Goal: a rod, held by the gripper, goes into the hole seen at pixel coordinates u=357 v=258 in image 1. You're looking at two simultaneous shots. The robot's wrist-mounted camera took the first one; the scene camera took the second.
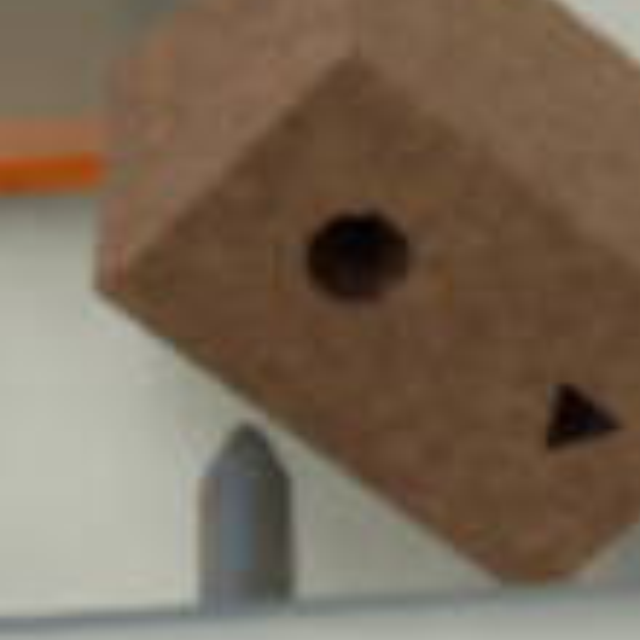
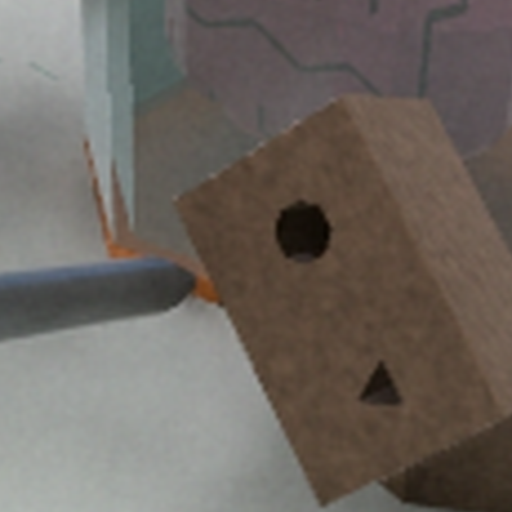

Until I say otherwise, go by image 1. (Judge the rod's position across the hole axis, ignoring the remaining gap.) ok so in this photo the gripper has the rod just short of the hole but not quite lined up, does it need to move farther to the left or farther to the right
farther to the right
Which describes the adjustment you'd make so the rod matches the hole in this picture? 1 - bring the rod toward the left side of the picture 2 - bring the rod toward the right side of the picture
2
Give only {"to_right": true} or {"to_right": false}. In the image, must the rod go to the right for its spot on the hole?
{"to_right": true}
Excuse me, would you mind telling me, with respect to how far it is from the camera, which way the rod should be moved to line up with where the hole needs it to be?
Nearer the camera
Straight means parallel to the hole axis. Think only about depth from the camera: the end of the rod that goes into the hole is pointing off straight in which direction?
Away from the camera
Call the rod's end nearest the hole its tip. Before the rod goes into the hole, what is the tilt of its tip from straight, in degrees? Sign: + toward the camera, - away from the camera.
-2°
